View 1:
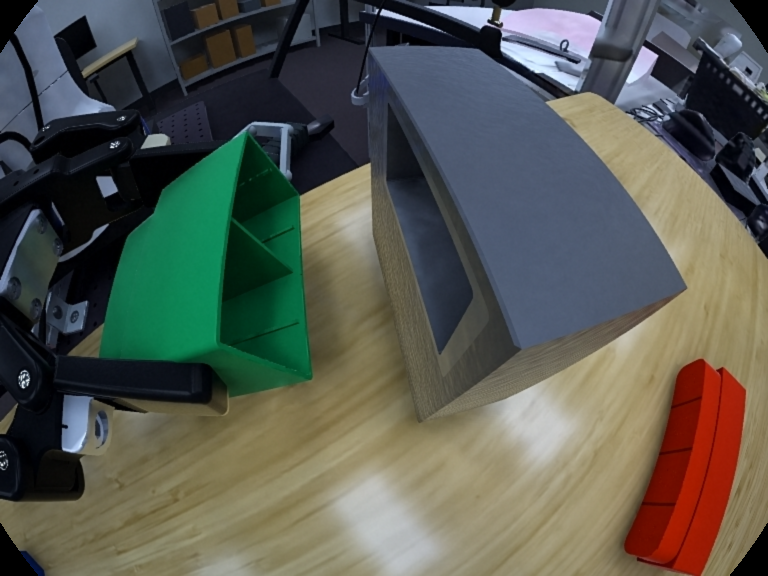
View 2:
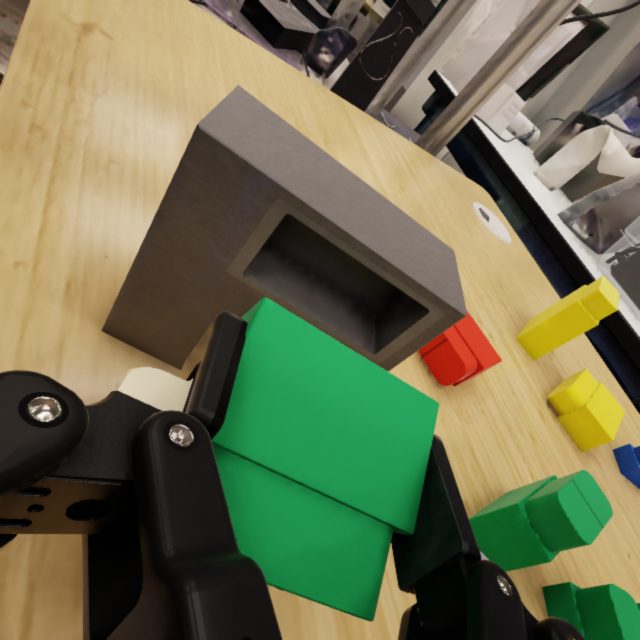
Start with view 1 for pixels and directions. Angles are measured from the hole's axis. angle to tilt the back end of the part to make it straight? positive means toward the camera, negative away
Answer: +16°
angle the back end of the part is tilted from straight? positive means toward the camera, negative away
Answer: -16°
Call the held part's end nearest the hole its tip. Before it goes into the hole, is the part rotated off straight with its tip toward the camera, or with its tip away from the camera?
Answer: It's rotated with its tip toward the camera.
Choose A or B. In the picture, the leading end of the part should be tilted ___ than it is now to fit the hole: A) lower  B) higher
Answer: A
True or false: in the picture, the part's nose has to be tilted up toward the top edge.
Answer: False
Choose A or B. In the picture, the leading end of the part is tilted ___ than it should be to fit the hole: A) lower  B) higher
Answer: B
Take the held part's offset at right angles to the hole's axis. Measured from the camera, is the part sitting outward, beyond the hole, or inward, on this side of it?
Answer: Inward
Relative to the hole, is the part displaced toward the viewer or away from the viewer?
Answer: Toward the viewer
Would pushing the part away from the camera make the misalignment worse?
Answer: No
